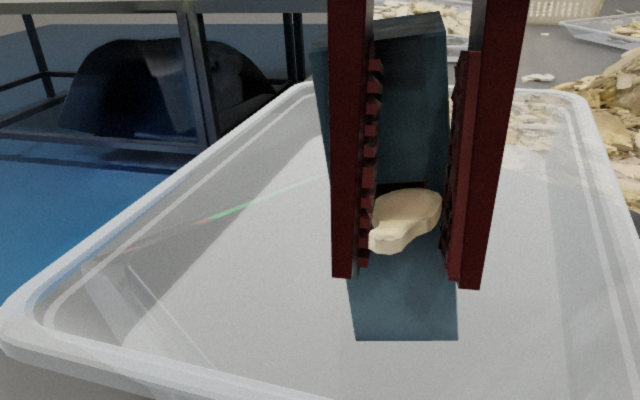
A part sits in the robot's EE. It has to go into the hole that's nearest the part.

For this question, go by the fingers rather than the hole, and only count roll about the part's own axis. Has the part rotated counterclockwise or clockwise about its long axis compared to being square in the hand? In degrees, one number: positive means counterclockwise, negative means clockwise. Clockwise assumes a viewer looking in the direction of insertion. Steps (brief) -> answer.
Across its leading end, its midline runs from [395, 194] to [426, 192]
Square in the fingers, that would run from [395, 191] to [426, 194]
So it's rolled about 10° counterclockwise
Final answer: 10
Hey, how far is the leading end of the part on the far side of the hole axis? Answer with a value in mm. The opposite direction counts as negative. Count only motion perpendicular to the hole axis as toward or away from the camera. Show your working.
Leading end at [410, 193], hole at [388, 192]
Gap along the axis ≈ 2.3 mm
Pushed straight in, it lands at [410, 188]
Its miss has a component of 4.4 px closer to the camera
Scale that way ≈ 3.55 px/mm
Offset = 4.4 / 3.55 = 1.2 mm
Final answer: -1.2
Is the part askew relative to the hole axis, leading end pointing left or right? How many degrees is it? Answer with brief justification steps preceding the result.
Leading end at [410, 193]
30 mm back along its center line: [392, 238]
If it were straight, that would be at [410, 264]
The difference has a component of 19.8 px left
At about 5.28 px/mm, that's 19.8 / 5.28 = 3.8 mm
Its rear end leans asin(3.8 / 30) = 7° that way, so its leading end points right
Final answer: 7° right
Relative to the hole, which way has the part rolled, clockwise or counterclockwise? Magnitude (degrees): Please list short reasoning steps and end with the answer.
Across its leading end, its midline runs from [395, 194] to [426, 192]
Matched to the hole, that would run from [395, 193] to [426, 192]
So it's rolled about 2° counterclockwise
Final answer: 2° counterclockwise
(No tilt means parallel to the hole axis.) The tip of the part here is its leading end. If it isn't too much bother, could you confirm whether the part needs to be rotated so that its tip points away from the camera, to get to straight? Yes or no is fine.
No
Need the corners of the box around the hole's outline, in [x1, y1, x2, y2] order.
[352, 181, 425, 202]
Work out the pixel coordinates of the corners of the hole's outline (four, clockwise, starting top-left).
[352, 186], [424, 181], [425, 198], [354, 202]
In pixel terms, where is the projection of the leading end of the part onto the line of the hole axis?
[388, 196]
